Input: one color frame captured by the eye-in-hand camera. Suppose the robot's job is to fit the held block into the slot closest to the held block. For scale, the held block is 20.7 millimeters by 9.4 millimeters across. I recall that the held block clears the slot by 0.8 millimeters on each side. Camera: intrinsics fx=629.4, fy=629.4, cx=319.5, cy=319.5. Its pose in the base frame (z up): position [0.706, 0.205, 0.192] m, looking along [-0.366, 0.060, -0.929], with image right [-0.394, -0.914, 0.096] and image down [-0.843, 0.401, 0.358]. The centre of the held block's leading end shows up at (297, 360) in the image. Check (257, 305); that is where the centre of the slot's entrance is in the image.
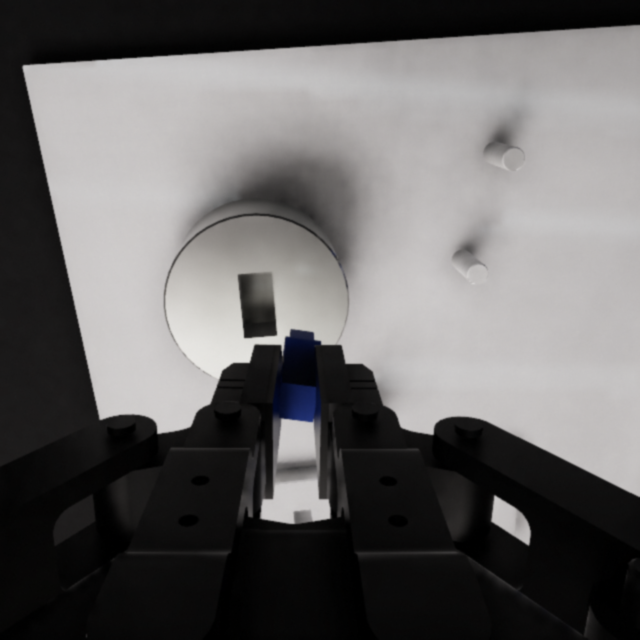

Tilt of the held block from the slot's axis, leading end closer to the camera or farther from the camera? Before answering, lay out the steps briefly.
Leading end at (297, 360)
20 mm back along its center line: (297, 391)
If it were straight, that would be at (302, 393)
The difference has a component of 2.4 px closer to the camera
At about 3.57 px/mm, that's 2.4 / 3.57 = 0.7 mm
Its tail end leans asin(0.7 / 20) = 2° that way, so its leading end points farther from the camera
Answer: Farther

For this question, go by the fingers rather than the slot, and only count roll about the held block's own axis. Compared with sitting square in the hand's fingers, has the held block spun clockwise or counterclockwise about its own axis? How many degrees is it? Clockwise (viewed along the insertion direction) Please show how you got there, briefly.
Across its leading end, its midline runs from (285, 358) to (308, 361)
Square in the fingers, that would run from (285, 360) to (309, 360)
So it's rolled about 8° clockwise
Answer: Clockwise, 8 degrees

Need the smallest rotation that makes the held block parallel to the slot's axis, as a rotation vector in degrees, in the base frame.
[3, -3, 0]

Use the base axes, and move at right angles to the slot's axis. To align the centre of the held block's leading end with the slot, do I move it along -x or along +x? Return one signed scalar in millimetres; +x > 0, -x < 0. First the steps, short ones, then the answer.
Move right ≈ -10.5 mm, along [-0.35, -0.94, 0.00]
Move farther from the camera ≈ -4.7 mm, along [-0.94, 0.35, 0.00]
x: -10.5 × -0.35 + -4.7 × -0.94 = 8.1 mm
Answer: 8.1

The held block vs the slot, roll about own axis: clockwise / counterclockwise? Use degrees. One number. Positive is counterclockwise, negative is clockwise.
-12

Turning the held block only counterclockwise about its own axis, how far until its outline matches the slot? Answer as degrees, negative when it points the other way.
12

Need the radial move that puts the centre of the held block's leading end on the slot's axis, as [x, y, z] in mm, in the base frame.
[8.0, 8.2, 0.0]

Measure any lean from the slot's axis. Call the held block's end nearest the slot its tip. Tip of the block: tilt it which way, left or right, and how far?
3° to the left

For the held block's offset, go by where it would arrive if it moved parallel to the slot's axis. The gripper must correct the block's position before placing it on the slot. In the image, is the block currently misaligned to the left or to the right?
To the right

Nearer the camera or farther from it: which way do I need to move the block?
Nearer the camera.

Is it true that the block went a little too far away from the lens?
Yes

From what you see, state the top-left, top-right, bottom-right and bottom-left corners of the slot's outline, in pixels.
(237, 274), (271, 271), (277, 335), (244, 338)

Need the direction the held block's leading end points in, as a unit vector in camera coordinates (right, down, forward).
[-0.04, -0.33, 0.94]

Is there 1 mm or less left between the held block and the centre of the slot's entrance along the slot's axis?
No

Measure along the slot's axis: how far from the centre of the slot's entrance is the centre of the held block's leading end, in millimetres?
34.8 mm

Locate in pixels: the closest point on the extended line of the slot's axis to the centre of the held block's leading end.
(258, 348)

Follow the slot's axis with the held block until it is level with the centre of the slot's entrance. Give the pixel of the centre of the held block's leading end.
(290, 316)

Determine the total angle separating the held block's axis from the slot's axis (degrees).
4 degrees
